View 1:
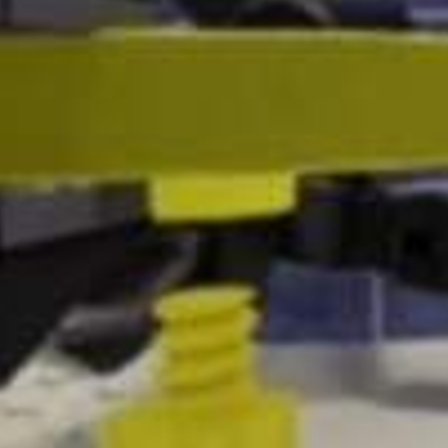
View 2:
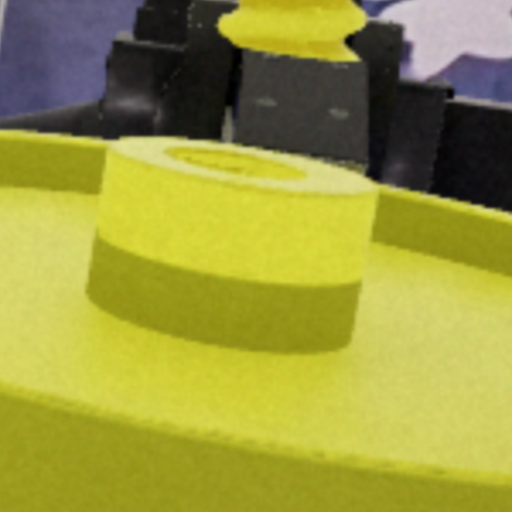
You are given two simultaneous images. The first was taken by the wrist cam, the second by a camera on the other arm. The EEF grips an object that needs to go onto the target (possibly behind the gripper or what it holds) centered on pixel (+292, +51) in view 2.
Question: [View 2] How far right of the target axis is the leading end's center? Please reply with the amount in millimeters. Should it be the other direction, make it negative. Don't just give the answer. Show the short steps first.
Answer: Leading end at (241, 163), target at (292, 51)
Gap along the axis ≈ 17.8 mm
Pushed straight on, it lands at (259, 49)
Its miss has a component of 33.2 px left
Scale that way ≈ 6.66 px/mm
Offset = 33.2 / 6.66 = 5.0 mm
Final answer: -5.0

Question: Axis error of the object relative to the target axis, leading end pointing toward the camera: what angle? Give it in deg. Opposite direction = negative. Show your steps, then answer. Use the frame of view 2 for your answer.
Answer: Leading end at (241, 163)
30 mm back along its center line: (210, 349)
If it were straight, that would be at (212, 349)
The difference has a component of 0.4 px away from the camera
At about 1.56 px/mm, that's 0.4 / 1.56 = 0.3 mm
Its tail end leans asin(0.3 / 30) = 1° that way, so its leading end points toward the camera
Final answer: 1

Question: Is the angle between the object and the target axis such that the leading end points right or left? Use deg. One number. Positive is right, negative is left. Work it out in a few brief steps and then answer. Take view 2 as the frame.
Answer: Leading end at (241, 163)
30 mm back along its center line: (210, 349)
If it were straight, that would be at (212, 349)
The difference has a component of 2.4 px left
At about 6.52 px/mm, that's 2.4 / 6.52 = 0.4 mm
Its tail end leans asin(0.4 / 30) = 1° that way, so its leading end points right
Final answer: 1

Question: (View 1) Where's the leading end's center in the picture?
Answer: (201, 211)

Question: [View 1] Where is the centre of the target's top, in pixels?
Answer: (207, 295)

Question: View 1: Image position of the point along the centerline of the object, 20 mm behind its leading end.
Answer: (203, 124)

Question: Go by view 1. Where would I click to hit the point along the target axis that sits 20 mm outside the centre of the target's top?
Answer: (211, 203)

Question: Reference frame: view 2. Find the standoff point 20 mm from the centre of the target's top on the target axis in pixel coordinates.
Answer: (272, 176)

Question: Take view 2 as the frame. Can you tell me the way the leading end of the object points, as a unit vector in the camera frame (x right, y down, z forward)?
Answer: [0.13, -0.98, -0.16]

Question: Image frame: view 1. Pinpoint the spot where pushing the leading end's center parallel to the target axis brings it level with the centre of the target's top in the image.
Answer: (198, 290)

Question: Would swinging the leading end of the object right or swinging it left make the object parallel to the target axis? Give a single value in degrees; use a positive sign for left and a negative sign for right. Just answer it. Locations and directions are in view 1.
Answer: 1
